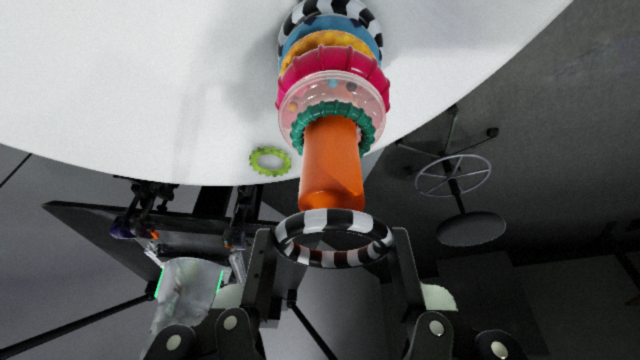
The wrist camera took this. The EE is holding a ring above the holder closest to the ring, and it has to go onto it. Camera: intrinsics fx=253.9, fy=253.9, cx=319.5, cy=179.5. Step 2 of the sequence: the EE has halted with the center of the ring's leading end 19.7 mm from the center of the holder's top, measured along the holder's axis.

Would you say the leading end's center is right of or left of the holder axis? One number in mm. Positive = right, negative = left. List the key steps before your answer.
Leading end at (331, 233), holder at (331, 209)
Gap along the axis ≈ 19.7 mm
Pushed straight on, it lands at (331, 201)
Its miss has a component of 0.1 px right
Scale that way ≈ 1.71 px/mm
Offset = 0.1 / 1.71 = 0.1 mm
Answer: 0.1
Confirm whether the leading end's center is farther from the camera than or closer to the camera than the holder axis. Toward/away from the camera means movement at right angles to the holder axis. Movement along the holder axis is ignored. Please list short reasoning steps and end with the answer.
Leading end at (331, 233), holder at (331, 209)
Gap along the axis ≈ 19.7 mm
Pushed straight on, it lands at (331, 201)
Its miss has a component of 8.0 px closer to the camera
Scale that way ≈ 0.87 px/mm
Offset = 8.0 / 0.87 = 9.2 mm
Answer: Closer
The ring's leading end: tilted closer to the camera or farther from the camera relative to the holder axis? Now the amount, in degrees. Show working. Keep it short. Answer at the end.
Leading end at (331, 233)
10 mm back along its center line: (331, 252)
If it were straight, that would be at (331, 252)
The difference has a component of 0.0 px farther from the camera
At about 0.73 px/mm, that's 0.0 / 0.73 = 0.0 mm
Its tail end leans asin(0.0 / 10) = 0° that way
Answer: 0°
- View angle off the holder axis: 60°
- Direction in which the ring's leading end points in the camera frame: [0.03, -0.81, 0.59]
